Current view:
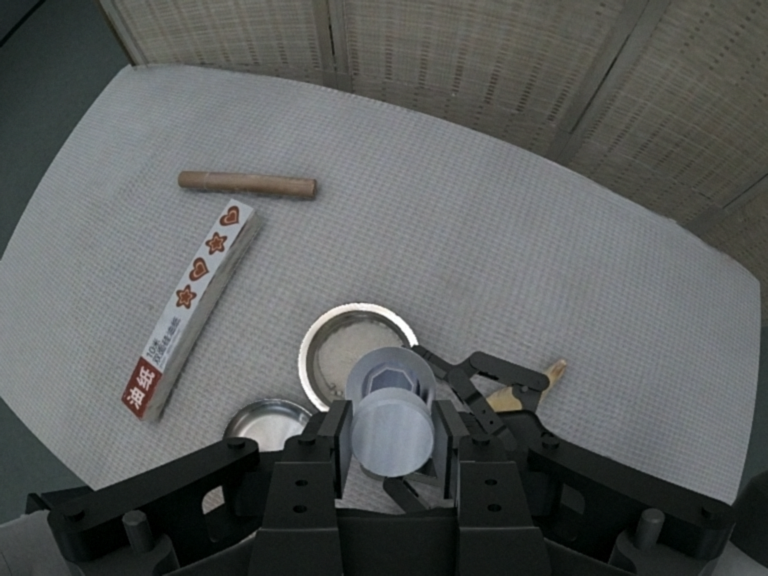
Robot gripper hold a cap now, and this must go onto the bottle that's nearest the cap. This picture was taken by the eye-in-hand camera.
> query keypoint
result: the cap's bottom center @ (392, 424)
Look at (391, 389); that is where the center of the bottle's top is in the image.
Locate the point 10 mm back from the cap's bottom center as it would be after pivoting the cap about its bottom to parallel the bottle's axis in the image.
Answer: (392, 426)
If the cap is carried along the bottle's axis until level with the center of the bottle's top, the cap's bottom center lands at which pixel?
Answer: (391, 419)
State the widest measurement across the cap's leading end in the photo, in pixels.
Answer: 79 px
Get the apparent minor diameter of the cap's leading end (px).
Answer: 71 px
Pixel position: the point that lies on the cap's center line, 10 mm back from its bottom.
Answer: (392, 434)
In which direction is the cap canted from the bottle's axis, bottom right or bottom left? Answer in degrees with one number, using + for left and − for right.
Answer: 0
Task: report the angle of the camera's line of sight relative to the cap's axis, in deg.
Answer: 22 degrees
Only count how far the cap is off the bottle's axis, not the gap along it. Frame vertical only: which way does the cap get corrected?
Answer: Toward the top
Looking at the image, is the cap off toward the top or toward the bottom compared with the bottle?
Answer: It's off toward the bottom of the image.
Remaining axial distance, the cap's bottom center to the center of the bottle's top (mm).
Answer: Can't tell exactly when looking along the axis: about 24 to 44 mm. A side view would help.
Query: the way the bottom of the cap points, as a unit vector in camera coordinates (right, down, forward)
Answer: [0.02, -0.02, 1.00]
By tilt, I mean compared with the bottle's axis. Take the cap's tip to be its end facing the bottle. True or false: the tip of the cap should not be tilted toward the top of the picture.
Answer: True
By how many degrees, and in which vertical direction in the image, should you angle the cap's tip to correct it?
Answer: 18° down
